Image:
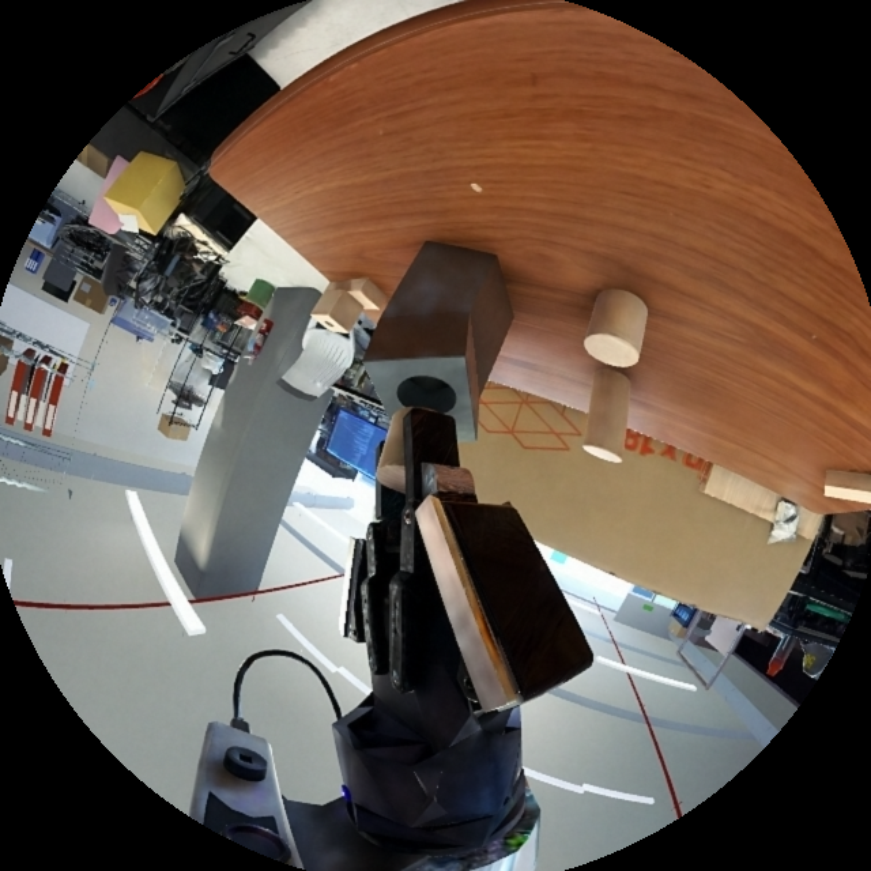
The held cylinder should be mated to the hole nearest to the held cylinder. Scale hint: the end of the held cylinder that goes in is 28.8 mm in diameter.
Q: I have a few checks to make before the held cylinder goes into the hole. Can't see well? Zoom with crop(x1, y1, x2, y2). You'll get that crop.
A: crop(350, 350, 490, 490)
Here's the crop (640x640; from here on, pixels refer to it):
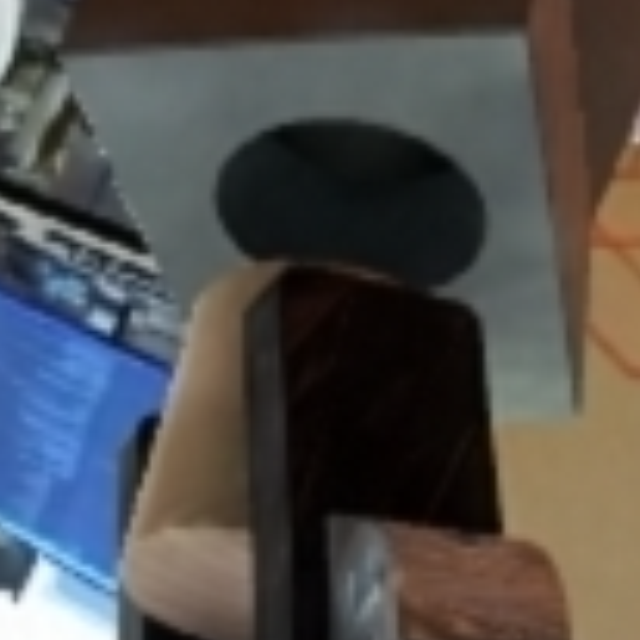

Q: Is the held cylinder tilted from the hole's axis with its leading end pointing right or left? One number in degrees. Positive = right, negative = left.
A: 3

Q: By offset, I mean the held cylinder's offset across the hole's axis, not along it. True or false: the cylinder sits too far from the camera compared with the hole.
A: True

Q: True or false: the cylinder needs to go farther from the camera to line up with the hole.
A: False

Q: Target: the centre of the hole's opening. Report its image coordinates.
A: [349, 215]

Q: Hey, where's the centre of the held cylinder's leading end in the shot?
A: [326, 346]

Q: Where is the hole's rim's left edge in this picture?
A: [212, 190]

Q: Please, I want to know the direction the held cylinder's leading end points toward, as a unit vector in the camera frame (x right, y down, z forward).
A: [0.17, -0.82, 0.55]

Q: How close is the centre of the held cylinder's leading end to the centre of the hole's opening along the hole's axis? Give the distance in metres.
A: 0.0135 m

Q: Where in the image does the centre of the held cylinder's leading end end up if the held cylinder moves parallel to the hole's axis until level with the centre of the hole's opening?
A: [345, 245]
